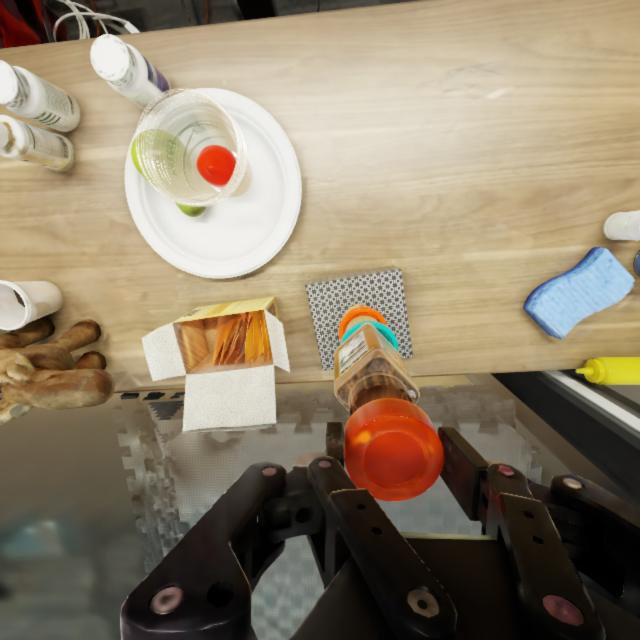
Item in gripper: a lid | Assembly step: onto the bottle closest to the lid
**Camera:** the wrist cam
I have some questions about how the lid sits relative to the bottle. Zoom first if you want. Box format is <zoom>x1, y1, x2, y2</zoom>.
<zoom>310, 320, 500, 510</zoom>
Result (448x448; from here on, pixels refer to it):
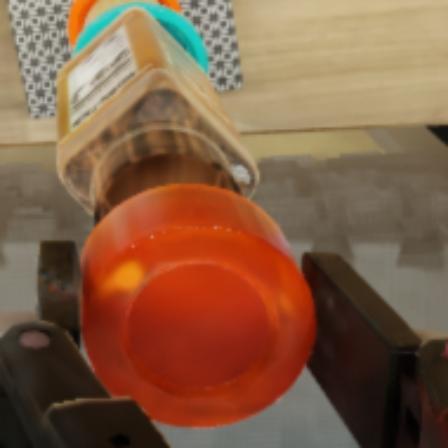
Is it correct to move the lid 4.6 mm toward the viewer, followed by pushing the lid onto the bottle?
No. That move goes the wrong way. Move the lid 4.6 mm away from the viewer. Then slide it straight on.
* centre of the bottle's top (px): (169, 218)
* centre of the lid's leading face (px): (184, 283)
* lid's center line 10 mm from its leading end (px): (194, 313)
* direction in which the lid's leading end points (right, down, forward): [0.02, -0.23, 0.97]
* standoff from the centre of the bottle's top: 34.1 mm
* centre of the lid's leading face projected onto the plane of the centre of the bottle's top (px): (163, 202)
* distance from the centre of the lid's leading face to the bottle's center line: 4.6 mm
